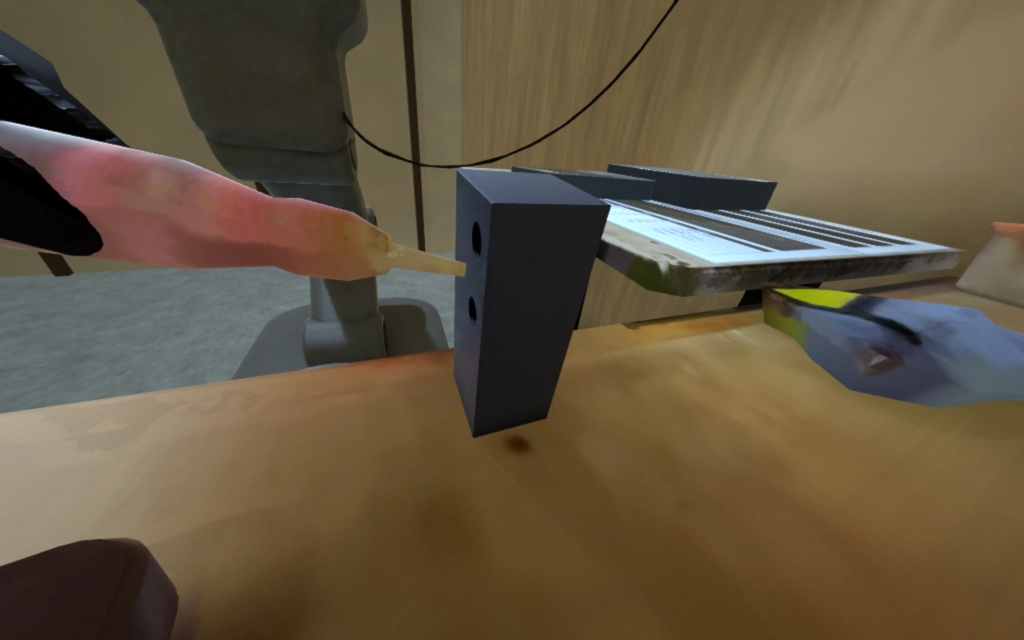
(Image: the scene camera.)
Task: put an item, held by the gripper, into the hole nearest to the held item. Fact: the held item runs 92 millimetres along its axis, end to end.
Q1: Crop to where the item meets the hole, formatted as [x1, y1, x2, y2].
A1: [340, 180, 540, 380]
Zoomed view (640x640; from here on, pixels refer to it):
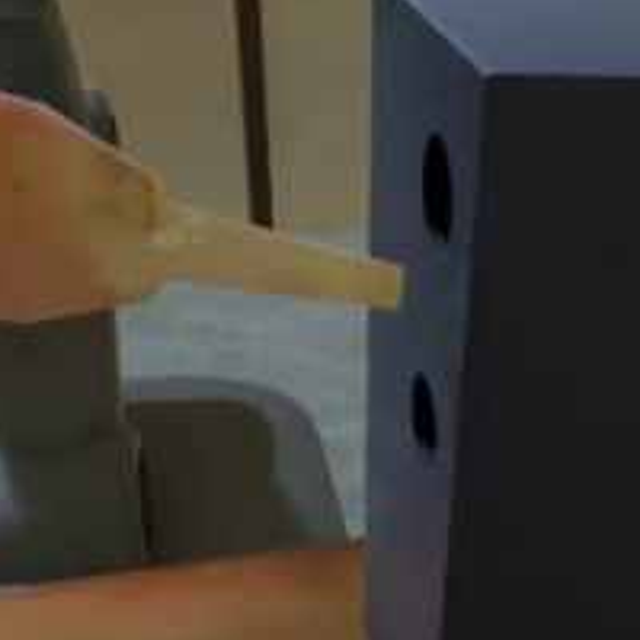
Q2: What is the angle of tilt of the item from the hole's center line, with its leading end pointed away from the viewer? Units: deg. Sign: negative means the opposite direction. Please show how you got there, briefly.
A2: If it were straight, the item would be seen about 76° from end-on
It's seen about 86° from end-on
Its rear end leans 86 - 76 = 10° away from the viewer, so its leading end points toward the viewer
Answer: -10
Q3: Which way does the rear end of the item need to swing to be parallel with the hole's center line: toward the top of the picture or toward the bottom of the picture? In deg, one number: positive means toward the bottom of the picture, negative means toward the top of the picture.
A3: 12
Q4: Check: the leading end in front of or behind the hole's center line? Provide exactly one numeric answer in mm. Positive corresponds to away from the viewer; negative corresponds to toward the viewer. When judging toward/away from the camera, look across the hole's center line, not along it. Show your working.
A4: Leading end at (401, 287), hole at (436, 195)
Gap along the axis ≈ 3.0 mm
Pushed straight in, it lands at (436, 285)
Its miss has a component of 5.9 px away from the viewer
Scale that way ≈ 3.33 px/mm
Offset = 5.9 / 3.33 = 1.8 mm
Answer: 1.8
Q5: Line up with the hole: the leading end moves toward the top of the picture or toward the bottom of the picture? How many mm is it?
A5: Up, 7.2 mm
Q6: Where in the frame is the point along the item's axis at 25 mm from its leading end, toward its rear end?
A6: (72, 233)
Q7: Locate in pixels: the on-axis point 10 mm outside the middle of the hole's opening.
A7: (310, 198)
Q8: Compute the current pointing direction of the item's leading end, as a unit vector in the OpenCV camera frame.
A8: [0.96, 0.12, 0.25]
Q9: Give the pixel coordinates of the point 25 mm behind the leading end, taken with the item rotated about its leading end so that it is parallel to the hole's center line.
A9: (65, 308)
